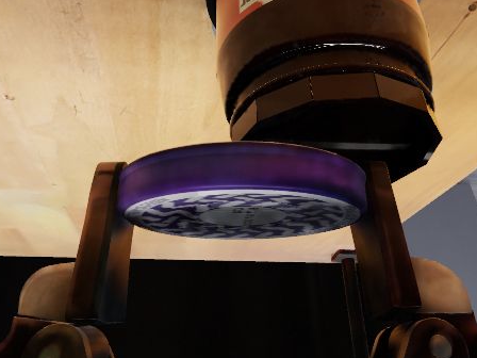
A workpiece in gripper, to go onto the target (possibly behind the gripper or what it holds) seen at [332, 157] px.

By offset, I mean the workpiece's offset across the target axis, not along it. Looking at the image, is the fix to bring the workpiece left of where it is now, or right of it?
The fix is to bring it right.

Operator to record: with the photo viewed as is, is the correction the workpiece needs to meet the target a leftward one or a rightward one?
Rightward

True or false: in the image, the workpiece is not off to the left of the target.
False

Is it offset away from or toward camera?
Toward

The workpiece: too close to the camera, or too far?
Too close

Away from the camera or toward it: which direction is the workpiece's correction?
Away from the camera.

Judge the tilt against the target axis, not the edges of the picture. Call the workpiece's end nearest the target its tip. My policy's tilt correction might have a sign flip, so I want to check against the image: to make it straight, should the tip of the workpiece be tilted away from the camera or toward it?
The tip should be tilted away from the camera.

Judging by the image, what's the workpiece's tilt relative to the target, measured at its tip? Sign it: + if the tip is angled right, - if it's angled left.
2°

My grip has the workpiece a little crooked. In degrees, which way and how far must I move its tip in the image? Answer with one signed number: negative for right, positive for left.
2°

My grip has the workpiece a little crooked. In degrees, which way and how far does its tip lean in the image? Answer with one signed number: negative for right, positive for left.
-2°
